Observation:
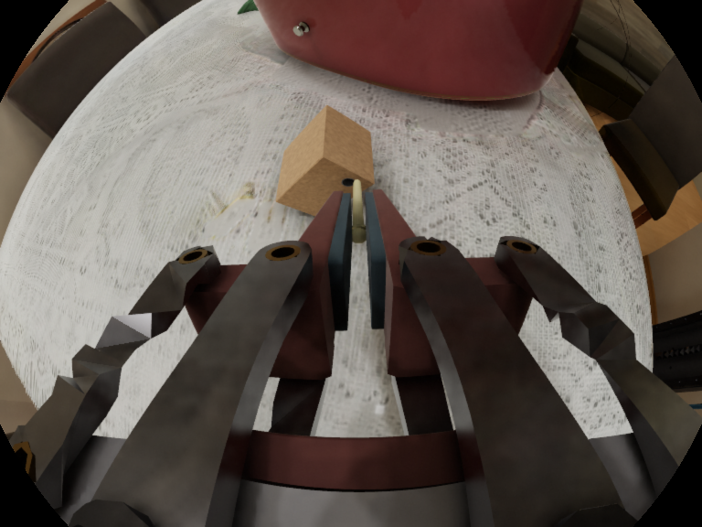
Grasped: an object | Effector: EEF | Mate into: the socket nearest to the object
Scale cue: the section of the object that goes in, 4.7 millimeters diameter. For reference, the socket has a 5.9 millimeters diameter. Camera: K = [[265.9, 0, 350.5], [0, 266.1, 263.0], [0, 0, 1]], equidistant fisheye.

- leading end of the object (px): [357, 180]
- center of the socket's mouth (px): [348, 182]
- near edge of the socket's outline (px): [348, 178]
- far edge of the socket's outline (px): [348, 186]
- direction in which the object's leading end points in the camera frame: [-0.02, -0.97, 0.23]
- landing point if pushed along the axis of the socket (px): [356, 174]
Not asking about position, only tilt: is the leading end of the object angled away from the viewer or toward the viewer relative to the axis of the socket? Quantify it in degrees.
toward, 7°
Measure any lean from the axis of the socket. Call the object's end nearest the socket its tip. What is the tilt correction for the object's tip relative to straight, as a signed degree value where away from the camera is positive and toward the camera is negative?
+7°
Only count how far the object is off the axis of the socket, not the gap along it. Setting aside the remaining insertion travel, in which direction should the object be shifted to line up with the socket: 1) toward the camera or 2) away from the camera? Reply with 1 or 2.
2
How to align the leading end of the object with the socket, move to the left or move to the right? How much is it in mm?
left, 4 mm
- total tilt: 7°
